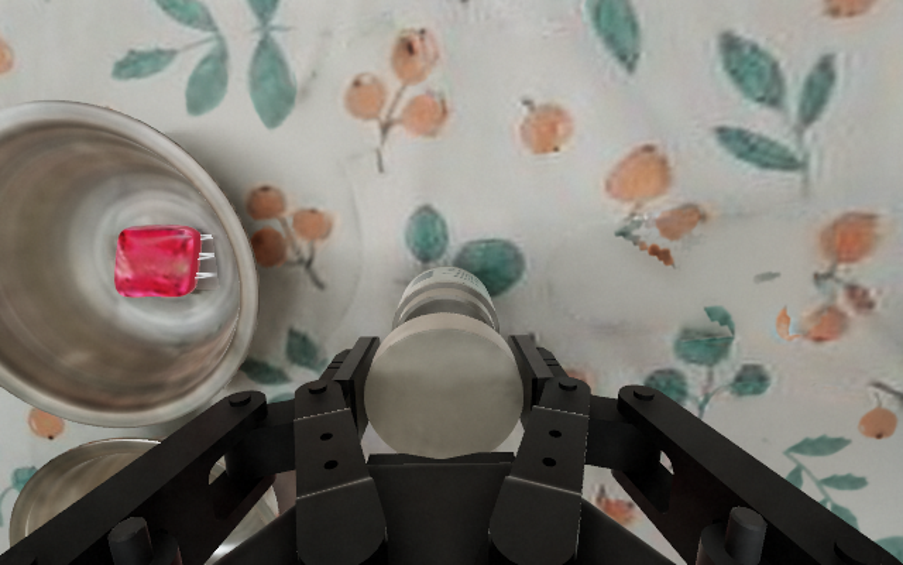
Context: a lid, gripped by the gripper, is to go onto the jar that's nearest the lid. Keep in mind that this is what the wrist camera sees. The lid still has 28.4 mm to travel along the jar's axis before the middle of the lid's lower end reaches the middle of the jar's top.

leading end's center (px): [444, 380]
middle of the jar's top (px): [445, 344]
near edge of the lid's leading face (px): [446, 312]
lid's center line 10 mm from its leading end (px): [443, 397]
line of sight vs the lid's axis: 32°
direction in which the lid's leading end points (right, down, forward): [-0.01, -0.31, 0.95]
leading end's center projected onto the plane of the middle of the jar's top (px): [445, 348]
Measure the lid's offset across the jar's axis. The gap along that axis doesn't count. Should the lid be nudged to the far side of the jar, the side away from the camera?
No
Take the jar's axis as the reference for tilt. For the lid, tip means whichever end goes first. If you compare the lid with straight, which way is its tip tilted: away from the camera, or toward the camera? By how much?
Toward the camera, 5 degrees
